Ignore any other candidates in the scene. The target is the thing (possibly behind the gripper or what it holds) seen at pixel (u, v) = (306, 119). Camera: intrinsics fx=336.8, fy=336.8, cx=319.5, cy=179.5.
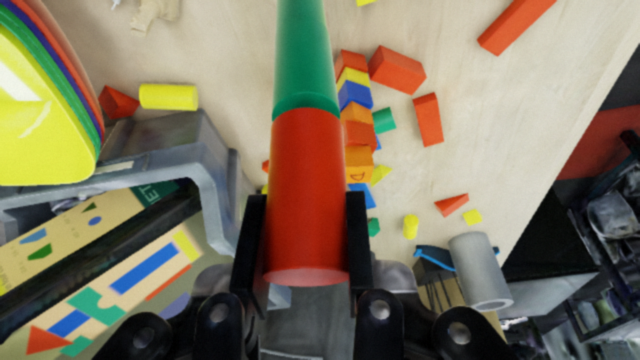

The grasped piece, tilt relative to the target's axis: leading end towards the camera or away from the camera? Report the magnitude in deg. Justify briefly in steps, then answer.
If it were straight, the grasped piece would be seen about 45° from end-on
It's seen about 54° from end-on
Its rear end leans 54 - 45 = 9° away from the camera, so its leading end points towards the camera
Answer: Towards, 9°

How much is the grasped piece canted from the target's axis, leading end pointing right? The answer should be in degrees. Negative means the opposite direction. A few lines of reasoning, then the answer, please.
Leading end at (307,130)
50 mm back along its center line: (307,249)
If it were straight, that would be at (313,241)
The difference has a component of 6.7 px left
At about 3.02 px/mm, that's 6.7 / 3.02 = 2.2 mm
Its rear end leans asin(2.2 / 50) = 3° that way, so its leading end points right
Answer: 3

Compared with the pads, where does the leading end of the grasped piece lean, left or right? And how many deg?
0°

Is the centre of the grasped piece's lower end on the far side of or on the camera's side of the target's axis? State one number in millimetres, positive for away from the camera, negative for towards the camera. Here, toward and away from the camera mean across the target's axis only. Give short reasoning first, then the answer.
Leading end at (307,130), target at (306,119)
Gap along the axis ≈ 8.0 mm
Pushed straight on, it lands at (306,116)
Its miss has a component of 3.1 px towards the camera
Scale that way ≈ 1.73 px/mm
Offset = 3.1 / 1.73 = 1.8 mm
Answer: -1.8
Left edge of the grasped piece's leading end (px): (271,130)
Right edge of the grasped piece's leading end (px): (343,129)
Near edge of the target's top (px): (304,92)
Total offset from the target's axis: 1.8 mm
